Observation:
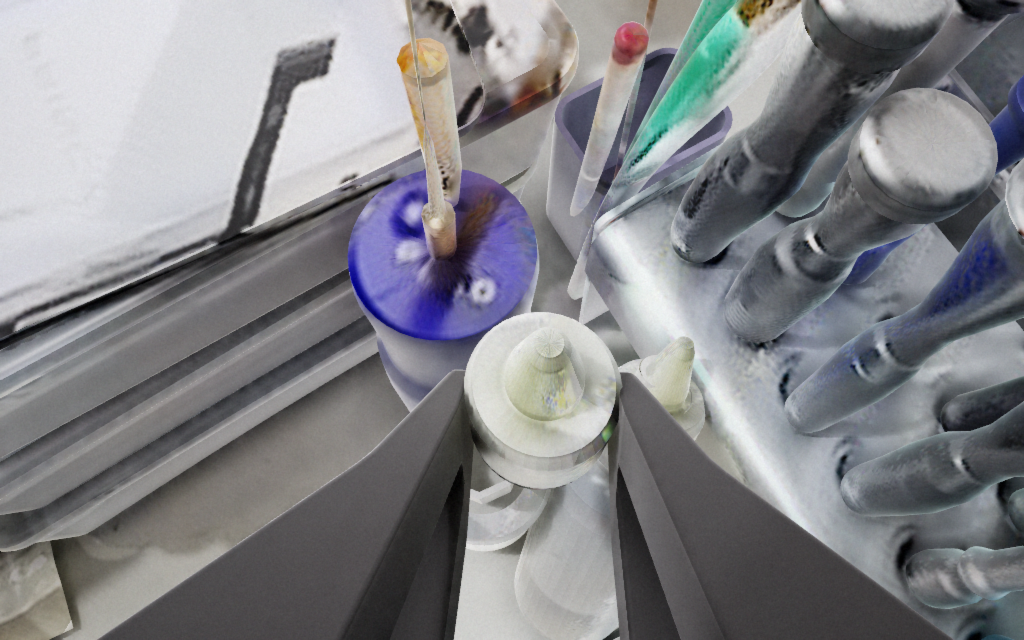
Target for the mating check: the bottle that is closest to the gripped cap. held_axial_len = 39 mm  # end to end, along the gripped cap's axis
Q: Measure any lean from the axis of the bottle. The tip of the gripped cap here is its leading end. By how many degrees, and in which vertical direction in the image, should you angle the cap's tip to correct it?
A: 4.5° up
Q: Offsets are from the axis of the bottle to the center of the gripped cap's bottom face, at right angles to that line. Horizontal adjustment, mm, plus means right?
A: -11.5 mm
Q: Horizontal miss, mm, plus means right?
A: 11.5 mm
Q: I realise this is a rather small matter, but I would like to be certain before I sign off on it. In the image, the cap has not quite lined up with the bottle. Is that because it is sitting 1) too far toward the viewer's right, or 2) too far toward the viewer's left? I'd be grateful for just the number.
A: 1
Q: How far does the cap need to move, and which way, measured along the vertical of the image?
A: 1.1 mm toward the bottom
